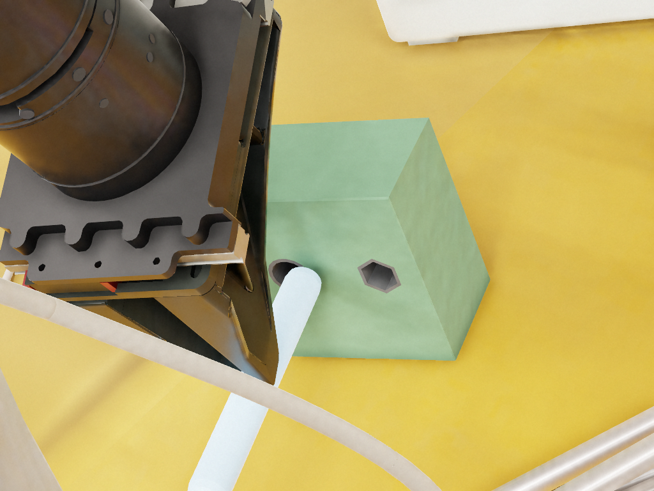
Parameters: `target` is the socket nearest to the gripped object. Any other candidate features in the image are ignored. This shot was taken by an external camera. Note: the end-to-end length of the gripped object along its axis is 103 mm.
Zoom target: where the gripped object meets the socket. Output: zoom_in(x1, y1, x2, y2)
zoom_in(260, 220, 410, 370)
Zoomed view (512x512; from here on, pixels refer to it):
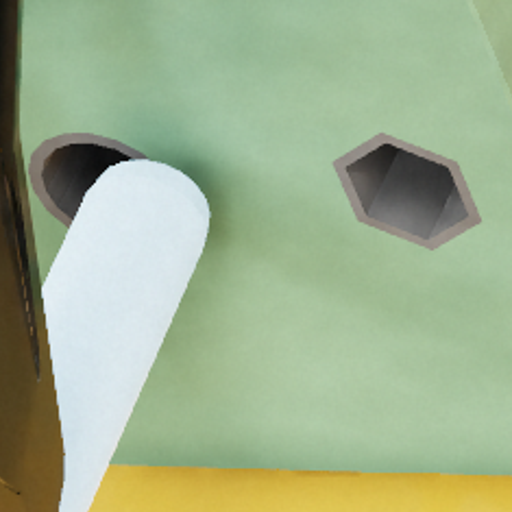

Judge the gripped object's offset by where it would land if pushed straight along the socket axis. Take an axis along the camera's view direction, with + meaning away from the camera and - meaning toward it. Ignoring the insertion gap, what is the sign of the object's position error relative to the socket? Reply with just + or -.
-

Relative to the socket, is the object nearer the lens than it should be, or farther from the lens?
Nearer

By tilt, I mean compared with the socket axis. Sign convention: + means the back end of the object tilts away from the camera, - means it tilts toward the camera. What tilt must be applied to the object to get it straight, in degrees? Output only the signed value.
+1.7

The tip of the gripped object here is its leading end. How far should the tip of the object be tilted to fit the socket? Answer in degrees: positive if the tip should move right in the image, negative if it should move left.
+2.6°

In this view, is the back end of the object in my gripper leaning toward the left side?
No
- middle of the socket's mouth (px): x=105, y=191
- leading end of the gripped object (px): x=156, y=196
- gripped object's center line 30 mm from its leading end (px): x=62, y=402
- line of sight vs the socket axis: 51.0°
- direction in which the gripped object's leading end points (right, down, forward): [0.30, -0.68, 0.67]
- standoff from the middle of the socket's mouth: 3.7 mm
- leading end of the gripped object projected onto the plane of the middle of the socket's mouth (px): x=168, y=172
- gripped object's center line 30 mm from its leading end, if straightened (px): x=47, y=400
